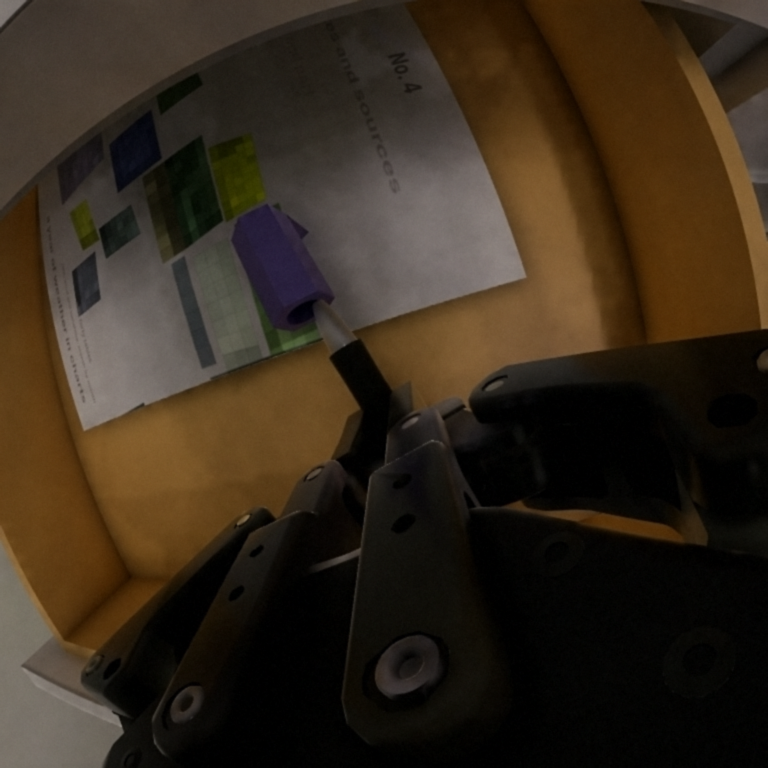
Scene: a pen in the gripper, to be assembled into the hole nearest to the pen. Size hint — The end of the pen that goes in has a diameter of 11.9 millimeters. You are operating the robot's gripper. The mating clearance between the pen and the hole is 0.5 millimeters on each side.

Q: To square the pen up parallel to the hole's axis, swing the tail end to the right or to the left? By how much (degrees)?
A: 2° left

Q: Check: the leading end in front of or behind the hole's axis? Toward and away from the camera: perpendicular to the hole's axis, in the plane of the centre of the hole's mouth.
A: In front

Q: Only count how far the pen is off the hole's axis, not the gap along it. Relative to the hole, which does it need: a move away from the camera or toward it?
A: away

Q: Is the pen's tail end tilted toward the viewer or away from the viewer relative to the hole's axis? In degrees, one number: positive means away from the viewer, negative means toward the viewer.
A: 14

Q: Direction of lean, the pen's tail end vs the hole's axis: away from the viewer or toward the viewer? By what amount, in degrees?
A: 14° away

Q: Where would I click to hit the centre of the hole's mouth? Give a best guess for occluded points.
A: x=304, y=312

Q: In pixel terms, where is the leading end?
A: x=316, y=302

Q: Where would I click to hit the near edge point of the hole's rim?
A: x=299, y=304

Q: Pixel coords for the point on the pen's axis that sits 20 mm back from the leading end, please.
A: x=350, y=356

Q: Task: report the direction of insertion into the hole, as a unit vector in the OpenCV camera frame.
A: [-0.50, -0.84, 0.19]

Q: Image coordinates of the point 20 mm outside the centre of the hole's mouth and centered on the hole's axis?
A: x=332, y=363

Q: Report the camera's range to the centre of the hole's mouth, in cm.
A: 12.7 cm

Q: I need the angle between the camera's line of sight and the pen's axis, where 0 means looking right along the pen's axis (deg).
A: 77

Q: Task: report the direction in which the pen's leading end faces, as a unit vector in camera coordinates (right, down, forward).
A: [-0.52, -0.85, -0.05]

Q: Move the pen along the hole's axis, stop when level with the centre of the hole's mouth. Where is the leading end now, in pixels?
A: x=315, y=298

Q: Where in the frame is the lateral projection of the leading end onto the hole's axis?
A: x=306, y=315
